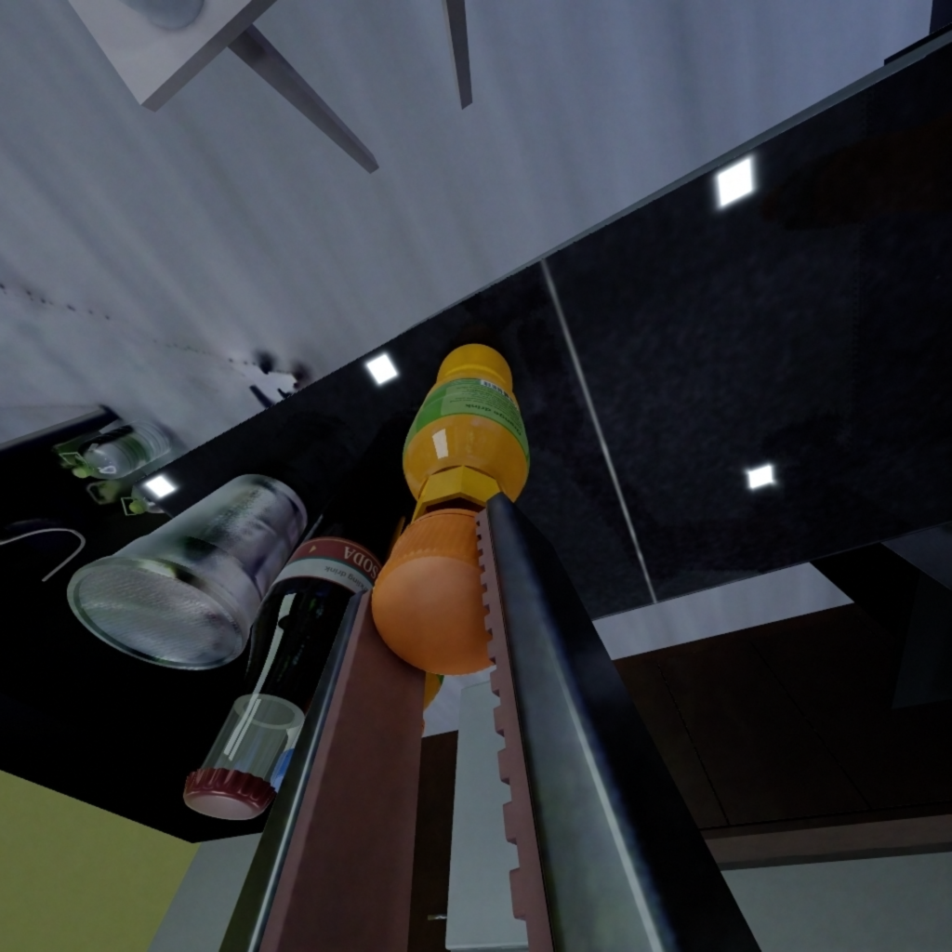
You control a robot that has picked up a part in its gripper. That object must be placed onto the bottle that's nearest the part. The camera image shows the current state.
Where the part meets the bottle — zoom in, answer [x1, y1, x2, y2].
[320, 420, 580, 680]
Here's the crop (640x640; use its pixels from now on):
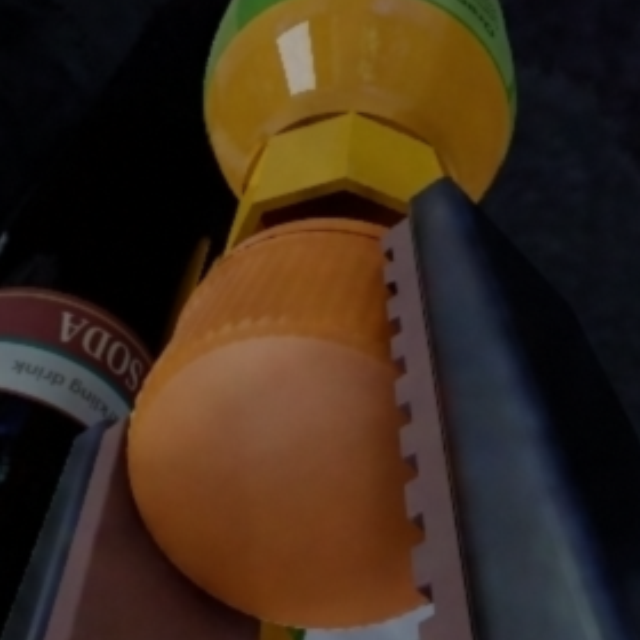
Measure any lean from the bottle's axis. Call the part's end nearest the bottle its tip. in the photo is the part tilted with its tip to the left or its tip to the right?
right
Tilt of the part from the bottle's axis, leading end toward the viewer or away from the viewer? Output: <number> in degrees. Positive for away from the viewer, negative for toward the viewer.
+13
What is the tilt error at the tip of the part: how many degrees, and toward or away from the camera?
13° away from the camera
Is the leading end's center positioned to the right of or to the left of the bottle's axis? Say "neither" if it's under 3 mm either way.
neither
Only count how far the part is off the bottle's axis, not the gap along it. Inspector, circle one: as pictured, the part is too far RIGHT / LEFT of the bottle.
Right
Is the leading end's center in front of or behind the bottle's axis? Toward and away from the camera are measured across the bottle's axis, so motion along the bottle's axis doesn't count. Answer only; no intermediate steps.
behind
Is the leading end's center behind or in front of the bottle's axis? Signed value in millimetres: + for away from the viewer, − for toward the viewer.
+1.7
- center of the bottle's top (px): (341, 280)
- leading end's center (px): (339, 369)
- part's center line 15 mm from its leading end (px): (307, 469)
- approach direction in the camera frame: [0.03, -0.50, 0.86]
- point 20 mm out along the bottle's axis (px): (325, 427)
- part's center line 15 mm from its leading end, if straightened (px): (326, 502)
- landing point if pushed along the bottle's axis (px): (346, 293)
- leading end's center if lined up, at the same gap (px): (333, 355)
